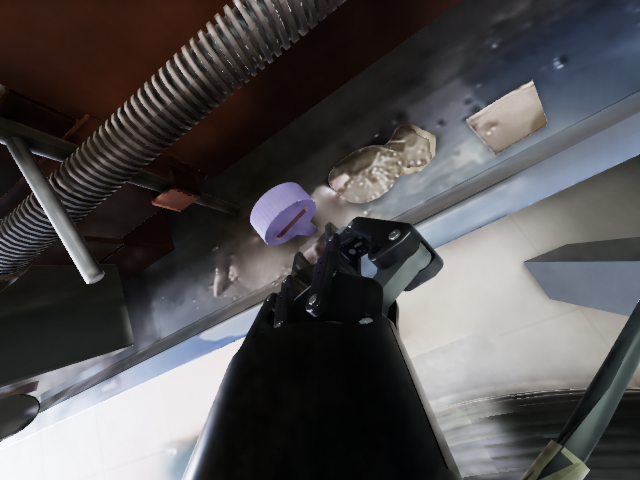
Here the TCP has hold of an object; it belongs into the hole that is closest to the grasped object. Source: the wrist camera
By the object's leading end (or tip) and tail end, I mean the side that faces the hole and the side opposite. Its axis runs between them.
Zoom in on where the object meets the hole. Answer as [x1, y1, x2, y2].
[240, 180, 340, 280]
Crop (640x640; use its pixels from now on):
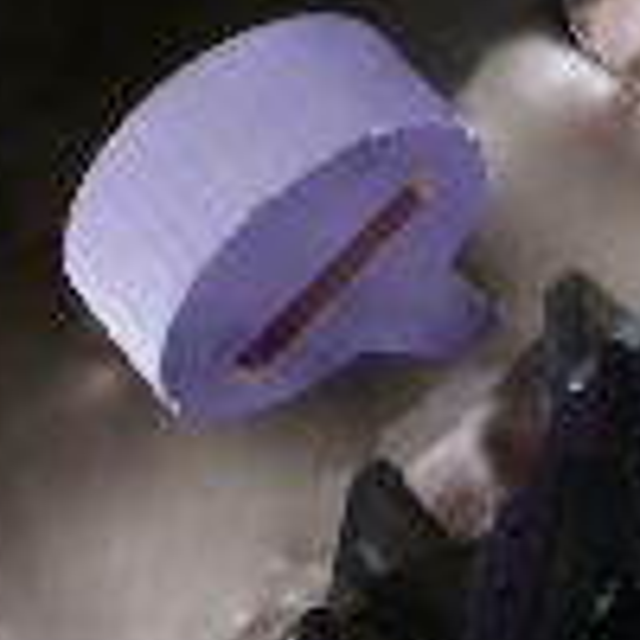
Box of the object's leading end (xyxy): [396, 309, 586, 478]
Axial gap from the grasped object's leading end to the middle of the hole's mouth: 0.0285 m
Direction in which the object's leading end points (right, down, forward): [-0.61, -0.74, 0.27]
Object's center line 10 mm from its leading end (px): [530, 445]
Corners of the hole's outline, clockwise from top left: [408, 179], [432, 196], [262, 371], [230, 363]

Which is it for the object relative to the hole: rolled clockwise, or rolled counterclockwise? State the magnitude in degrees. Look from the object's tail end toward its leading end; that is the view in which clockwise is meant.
Counterclockwise, 9°

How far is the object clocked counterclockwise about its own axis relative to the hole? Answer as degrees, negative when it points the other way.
+9

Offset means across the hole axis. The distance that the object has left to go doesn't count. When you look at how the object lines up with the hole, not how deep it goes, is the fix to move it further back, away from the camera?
No
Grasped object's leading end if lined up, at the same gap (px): [448, 412]

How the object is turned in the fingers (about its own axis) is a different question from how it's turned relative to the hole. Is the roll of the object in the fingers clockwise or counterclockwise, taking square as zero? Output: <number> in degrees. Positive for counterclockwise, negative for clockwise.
+1
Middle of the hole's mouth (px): [332, 279]
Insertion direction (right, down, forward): [-0.64, -0.71, 0.29]
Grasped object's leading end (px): [490, 396]
